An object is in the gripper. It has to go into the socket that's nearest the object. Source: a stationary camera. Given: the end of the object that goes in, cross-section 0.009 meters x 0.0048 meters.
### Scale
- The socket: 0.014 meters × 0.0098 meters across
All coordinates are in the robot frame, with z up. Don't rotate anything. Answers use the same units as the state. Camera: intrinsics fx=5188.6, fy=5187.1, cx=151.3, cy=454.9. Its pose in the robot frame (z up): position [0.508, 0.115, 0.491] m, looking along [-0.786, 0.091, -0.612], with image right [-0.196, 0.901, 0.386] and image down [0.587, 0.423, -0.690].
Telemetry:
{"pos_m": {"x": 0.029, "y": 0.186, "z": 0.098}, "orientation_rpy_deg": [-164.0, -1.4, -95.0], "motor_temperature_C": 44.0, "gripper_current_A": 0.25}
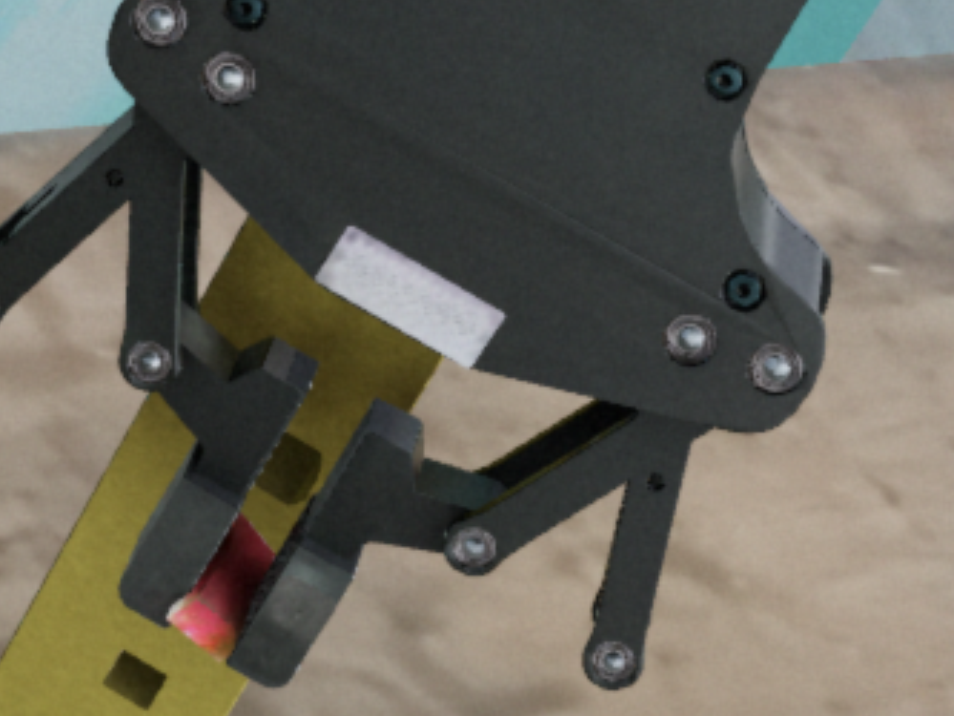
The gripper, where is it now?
{"x": 0.029, "y": 0.186, "z": 0.098}

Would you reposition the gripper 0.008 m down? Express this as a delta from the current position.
{"x": 0.000, "y": 0.000, "z": -0.008}
